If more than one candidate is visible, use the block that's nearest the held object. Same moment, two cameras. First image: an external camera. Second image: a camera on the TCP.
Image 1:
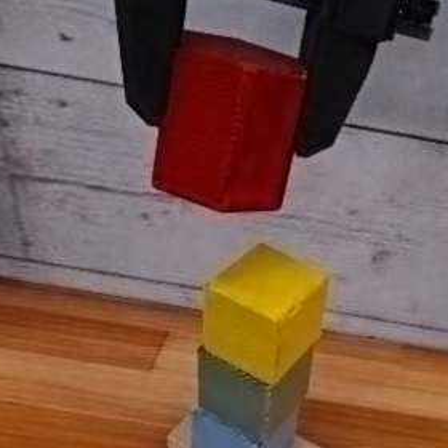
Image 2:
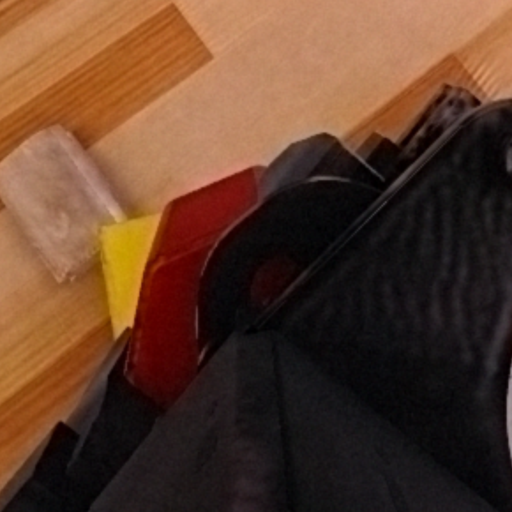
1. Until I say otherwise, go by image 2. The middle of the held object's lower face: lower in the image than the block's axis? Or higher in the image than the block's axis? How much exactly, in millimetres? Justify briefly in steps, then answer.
Leading end at (244, 260), block at (162, 274)
Gap along the axis ≈ 23.8 mm
Pushed straight on, it lands at (248, 255)
Its miss has a component of 18.3 px toward the top of the picture
Scale that way ≈ 4.23 px/mm
Offset = 18.3 / 4.23 = 4.3 mm
Answer: Higher, 4.3 mm
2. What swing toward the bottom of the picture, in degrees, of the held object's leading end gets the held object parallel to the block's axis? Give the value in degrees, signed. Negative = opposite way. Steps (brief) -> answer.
Leading end at (244, 260)
10 mm back along its center line: (246, 276)
If it were straight, that would be at (243, 263)
The difference has a component of 13.1 px toward the bottom of the picture
At about 5.13 px/mm, that's 13.1 / 5.13 = 2.6 mm
Its tail end leans asin(2.6 / 10) = 15° that way, so its leading end points toward the top of the picture
Answer: 15
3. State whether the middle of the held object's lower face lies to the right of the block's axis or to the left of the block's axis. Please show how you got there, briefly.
Leading end at (244, 260), block at (162, 274)
Gap along the axis ≈ 23.8 mm
Pushed straight on, it lands at (248, 255)
Its miss has a component of 85.2 px right
Scale that way ≈ 4.07 px/mm
Offset = 85.2 / 4.07 = 20.9 mm
Answer: Right
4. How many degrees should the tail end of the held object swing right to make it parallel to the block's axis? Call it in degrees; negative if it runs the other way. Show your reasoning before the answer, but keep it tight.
Leading end at (244, 260)
10 mm back along its center line: (246, 276)
If it were straight, that would be at (243, 263)
The difference has a component of 3.5 px right
At about 4.91 px/mm, that's 3.5 / 4.91 = 0.7 mm
Its tail end leans asin(0.7 / 10) = 4° that way, so its leading end points left
Answer: -4
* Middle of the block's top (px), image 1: (269, 277)
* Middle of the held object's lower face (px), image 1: (216, 187)
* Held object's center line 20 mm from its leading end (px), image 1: (228, 123)
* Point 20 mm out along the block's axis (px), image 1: (273, 226)
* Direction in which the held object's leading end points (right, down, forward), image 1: [-0.26, 0.87, 0.42]
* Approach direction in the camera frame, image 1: [-0.15, 0.75, 0.64]
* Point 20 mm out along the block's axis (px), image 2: (149, 280)
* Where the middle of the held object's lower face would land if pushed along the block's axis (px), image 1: (215, 250)
